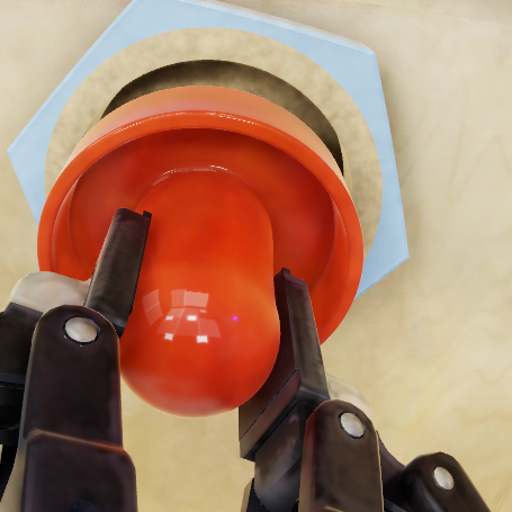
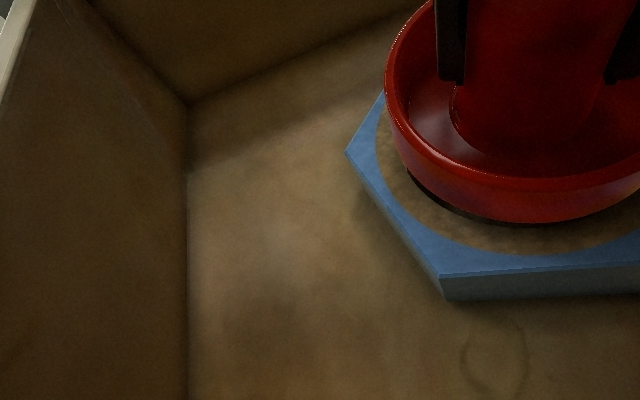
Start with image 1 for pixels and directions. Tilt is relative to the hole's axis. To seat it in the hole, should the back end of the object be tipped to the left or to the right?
left
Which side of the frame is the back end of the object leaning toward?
Right
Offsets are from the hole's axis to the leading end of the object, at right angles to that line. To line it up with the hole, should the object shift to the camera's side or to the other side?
the camera's side
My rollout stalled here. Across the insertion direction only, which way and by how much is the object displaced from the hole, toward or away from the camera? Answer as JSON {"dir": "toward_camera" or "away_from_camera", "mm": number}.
{"dir": "away_from_camera", "mm": 3.2}
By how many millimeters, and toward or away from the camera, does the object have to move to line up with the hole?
3.2 mm toward the camera.
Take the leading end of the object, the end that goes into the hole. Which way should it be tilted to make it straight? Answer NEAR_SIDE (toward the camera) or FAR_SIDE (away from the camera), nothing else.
FAR_SIDE
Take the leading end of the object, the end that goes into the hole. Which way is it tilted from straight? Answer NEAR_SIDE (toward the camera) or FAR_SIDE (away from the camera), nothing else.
NEAR_SIDE
